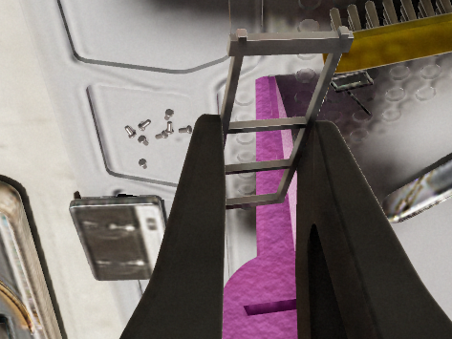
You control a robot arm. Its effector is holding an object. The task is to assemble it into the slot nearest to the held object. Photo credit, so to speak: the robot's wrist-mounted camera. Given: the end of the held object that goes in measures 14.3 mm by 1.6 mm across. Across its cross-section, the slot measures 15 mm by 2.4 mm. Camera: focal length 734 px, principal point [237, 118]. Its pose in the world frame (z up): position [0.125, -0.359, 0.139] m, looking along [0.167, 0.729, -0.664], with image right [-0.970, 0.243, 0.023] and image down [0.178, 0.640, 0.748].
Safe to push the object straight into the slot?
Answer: No. Swing the object's rear end 20° to the left and 10° further from the camera, pivoting on its leading end. Twist it 9° clockwise, as seen from its rear end. Move the object 1.4 mm to the left and 1.7 mm nearer to the camera. Then slide it straight in.
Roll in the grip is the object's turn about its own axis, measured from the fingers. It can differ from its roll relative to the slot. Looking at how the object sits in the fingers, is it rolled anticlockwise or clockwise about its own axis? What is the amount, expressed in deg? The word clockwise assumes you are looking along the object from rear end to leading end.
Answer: Anticlockwise, 9°
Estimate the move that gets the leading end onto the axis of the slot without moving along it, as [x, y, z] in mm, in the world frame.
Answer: [0.8, 0.0, 2.0]
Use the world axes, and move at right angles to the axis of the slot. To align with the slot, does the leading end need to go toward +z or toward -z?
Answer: +z
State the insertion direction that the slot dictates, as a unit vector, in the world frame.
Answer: [0.00, 1.00, 0.00]
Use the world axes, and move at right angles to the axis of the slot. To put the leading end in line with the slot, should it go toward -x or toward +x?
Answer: +x
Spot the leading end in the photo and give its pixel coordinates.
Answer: [242, 206]
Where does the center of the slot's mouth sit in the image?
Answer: [278, 306]
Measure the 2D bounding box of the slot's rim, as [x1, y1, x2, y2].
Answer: [242, 296, 315, 316]
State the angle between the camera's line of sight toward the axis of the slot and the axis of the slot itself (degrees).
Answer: 29°
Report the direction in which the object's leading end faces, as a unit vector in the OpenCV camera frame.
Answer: [-0.14, 0.62, 0.77]
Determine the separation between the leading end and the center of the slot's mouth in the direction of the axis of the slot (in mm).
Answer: 34.1 mm
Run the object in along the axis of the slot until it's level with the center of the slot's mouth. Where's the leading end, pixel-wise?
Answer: [281, 297]
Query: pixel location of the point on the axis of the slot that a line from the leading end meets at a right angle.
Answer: [238, 216]
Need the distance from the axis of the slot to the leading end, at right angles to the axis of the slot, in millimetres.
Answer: 2.2 mm
